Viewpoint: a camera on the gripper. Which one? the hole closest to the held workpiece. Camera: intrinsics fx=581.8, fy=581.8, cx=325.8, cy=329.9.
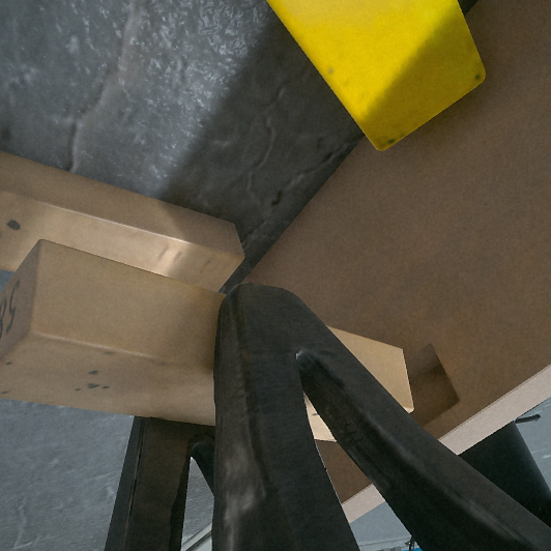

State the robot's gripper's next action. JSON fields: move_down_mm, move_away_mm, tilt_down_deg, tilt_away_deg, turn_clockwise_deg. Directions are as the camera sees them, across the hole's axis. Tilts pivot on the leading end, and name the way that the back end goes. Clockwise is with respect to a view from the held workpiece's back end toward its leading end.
{"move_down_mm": -0.1, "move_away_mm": 0.3, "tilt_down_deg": 5, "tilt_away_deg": 0, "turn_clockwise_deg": -12}
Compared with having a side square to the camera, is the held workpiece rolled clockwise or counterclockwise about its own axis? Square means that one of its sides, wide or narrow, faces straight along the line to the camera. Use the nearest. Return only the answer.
counterclockwise
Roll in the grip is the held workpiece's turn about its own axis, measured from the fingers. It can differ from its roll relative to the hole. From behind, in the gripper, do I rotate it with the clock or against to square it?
against
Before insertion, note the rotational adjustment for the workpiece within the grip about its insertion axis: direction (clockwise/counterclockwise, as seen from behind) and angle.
Counterclockwise, 10°
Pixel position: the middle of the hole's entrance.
(406, 399)
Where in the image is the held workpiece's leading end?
(368, 396)
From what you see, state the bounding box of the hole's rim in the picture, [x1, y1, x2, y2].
[361, 341, 460, 454]
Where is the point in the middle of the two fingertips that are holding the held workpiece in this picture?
(221, 350)
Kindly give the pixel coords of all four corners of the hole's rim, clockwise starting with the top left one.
(361, 398), (431, 341), (460, 401), (383, 454)
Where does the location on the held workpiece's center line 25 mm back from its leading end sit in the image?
(281, 378)
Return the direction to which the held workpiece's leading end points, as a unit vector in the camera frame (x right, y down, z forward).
[0.73, 0.22, 0.64]
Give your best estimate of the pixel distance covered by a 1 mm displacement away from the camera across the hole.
3.2
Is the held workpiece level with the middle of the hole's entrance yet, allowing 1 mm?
no
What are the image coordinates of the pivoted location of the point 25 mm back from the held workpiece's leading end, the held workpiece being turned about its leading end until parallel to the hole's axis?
(280, 389)
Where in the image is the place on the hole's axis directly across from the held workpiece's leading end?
(367, 396)
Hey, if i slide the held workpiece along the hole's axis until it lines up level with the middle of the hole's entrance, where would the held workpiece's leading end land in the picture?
(407, 400)
